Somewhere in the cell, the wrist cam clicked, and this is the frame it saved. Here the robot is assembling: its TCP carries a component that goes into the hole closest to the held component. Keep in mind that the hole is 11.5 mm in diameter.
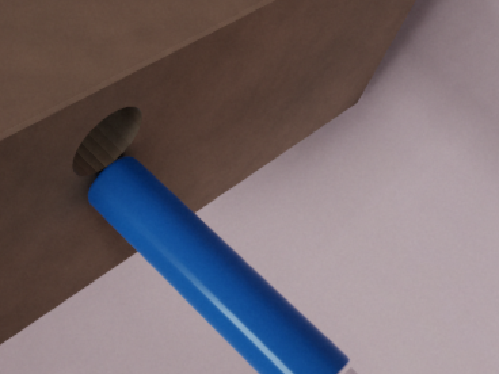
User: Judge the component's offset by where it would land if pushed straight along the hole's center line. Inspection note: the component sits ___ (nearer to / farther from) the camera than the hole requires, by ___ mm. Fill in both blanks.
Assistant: Farther from, 8.0 mm

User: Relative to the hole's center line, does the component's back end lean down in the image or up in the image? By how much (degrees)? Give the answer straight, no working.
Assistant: Up, 1°

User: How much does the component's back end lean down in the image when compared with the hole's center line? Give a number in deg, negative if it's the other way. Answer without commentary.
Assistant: -1

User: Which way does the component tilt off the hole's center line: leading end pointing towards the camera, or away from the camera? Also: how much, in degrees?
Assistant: Towards, 1°
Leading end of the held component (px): [109, 177]
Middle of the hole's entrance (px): [108, 142]
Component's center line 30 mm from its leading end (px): [266, 329]
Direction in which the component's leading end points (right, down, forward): [-0.72, -0.69, 0.10]
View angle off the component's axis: 69°
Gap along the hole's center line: 0.2 mm
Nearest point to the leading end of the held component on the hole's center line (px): [108, 142]
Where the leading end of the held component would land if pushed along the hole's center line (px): [108, 176]
